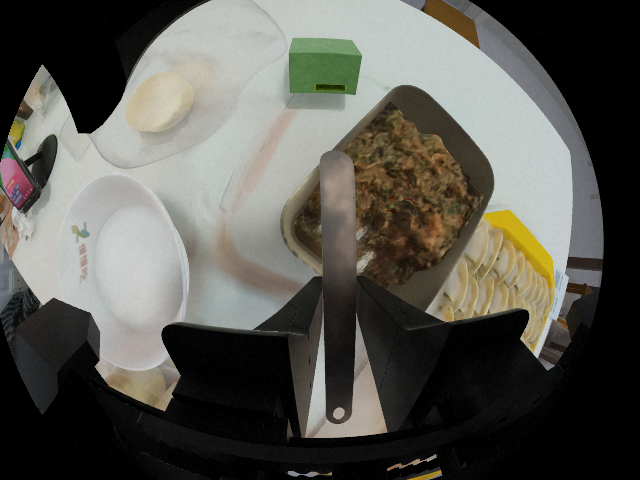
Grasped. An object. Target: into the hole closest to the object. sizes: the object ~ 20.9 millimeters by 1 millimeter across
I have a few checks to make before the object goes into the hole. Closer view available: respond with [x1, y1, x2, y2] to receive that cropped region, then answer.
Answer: [190, 30, 440, 280]
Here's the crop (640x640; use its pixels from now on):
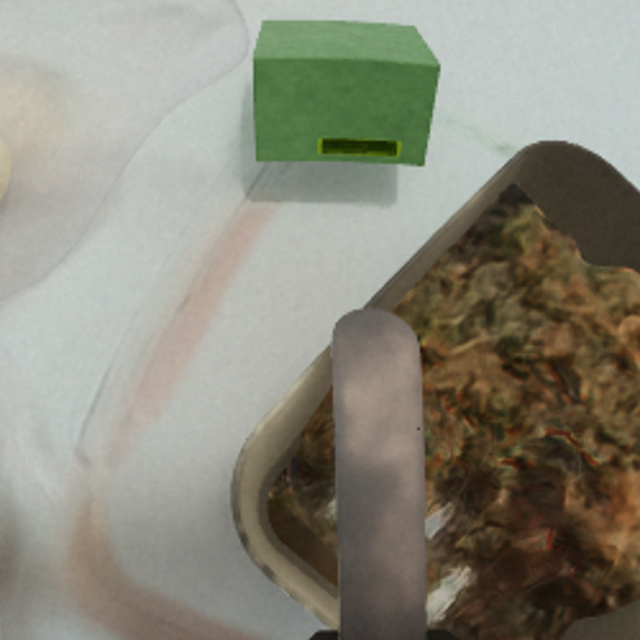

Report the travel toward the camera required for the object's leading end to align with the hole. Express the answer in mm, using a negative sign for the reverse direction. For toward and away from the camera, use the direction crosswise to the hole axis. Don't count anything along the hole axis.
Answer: 2.9

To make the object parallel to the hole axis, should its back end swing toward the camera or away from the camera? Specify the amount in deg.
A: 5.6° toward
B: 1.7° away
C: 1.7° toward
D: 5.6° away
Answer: A

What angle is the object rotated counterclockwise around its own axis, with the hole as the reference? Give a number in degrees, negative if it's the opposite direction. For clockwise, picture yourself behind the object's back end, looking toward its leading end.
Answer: -7.0

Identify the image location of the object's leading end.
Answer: (374, 309)

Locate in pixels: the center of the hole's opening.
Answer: (359, 147)

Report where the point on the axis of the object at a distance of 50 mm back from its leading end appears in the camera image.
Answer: (381, 498)

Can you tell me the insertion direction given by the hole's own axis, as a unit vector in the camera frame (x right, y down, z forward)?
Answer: [-0.04, -0.90, 0.44]

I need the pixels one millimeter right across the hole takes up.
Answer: 2.9

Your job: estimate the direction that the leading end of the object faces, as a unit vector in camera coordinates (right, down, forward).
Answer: [0.01, -0.94, 0.34]

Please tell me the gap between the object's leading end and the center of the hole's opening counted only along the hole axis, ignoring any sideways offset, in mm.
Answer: 85.1 mm

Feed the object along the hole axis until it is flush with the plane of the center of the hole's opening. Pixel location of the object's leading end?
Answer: (352, 155)

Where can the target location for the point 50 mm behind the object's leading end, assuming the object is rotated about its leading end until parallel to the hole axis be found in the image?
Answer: (395, 485)

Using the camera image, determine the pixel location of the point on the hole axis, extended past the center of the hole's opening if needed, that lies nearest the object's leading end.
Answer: (384, 299)
